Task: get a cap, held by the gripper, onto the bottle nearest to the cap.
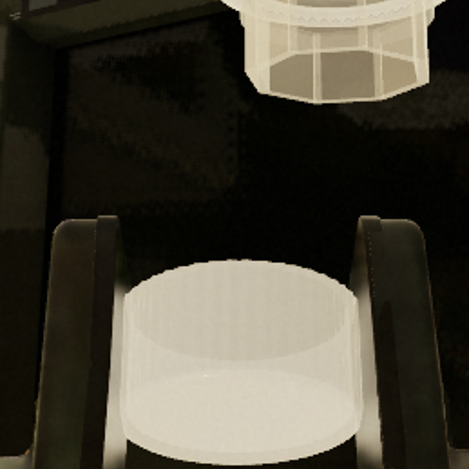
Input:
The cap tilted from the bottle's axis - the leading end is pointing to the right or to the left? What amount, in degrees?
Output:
left, 1 degree
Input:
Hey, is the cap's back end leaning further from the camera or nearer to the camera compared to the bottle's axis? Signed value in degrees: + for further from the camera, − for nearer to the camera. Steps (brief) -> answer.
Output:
If it were straight, the cap would be seen about 84° from end-on
It's seen about 64° from end-on
Its back end leans 84 - 64 = 20° nearer to the camera, so its leading end points further from the camera
=> -20
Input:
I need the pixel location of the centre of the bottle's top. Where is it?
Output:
(339, 77)
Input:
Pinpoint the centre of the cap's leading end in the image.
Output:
(240, 317)
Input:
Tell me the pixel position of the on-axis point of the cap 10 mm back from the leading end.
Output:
(240, 396)
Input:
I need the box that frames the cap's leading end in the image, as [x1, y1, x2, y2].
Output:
[117, 258, 361, 366]
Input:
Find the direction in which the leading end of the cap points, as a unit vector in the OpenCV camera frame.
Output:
[-0.02, -0.83, 0.56]
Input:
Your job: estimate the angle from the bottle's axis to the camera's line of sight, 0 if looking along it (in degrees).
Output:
72 degrees
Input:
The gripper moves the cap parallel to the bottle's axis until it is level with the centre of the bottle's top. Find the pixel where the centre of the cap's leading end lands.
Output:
(240, 77)
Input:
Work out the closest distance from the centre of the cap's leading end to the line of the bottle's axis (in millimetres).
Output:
12.5 mm
